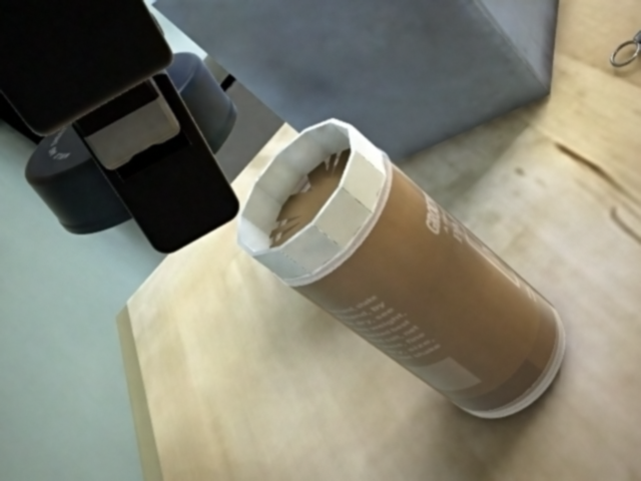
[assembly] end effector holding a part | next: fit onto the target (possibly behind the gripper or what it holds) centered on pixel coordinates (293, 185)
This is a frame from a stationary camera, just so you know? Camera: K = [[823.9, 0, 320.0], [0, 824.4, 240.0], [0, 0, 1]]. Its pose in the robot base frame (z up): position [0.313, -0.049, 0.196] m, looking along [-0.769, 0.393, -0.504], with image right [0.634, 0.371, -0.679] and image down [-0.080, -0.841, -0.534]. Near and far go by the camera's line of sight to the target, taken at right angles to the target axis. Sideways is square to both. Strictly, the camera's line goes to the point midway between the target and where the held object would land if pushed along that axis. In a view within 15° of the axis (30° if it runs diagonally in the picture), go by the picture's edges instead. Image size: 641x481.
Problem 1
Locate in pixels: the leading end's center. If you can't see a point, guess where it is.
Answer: [149, 163]
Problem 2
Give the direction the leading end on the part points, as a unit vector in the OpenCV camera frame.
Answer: [0.48, 0.72, 0.50]
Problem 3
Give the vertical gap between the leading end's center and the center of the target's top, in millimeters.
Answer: 36.4
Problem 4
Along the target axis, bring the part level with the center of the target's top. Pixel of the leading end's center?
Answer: [254, 241]
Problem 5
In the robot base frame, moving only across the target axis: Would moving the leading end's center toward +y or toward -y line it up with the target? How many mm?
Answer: 17.8 mm +y
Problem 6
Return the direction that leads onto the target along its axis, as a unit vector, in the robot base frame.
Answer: [0.00, 0.00, -1.00]
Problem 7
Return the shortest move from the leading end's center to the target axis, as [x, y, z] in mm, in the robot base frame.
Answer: [6.2, 17.8, 0.0]
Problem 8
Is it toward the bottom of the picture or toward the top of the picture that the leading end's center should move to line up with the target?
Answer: up
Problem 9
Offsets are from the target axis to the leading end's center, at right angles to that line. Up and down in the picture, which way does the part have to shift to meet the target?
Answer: Up
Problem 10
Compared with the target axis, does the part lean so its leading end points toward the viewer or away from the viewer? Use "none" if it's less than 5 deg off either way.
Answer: none
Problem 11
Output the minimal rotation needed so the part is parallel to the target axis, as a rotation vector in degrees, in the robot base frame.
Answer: [14, -8, 0]
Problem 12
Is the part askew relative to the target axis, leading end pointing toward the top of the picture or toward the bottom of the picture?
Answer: down
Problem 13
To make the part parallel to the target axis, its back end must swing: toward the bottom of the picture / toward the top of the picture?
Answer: down
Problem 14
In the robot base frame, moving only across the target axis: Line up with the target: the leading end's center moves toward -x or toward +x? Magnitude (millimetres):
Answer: 6.2 mm +x
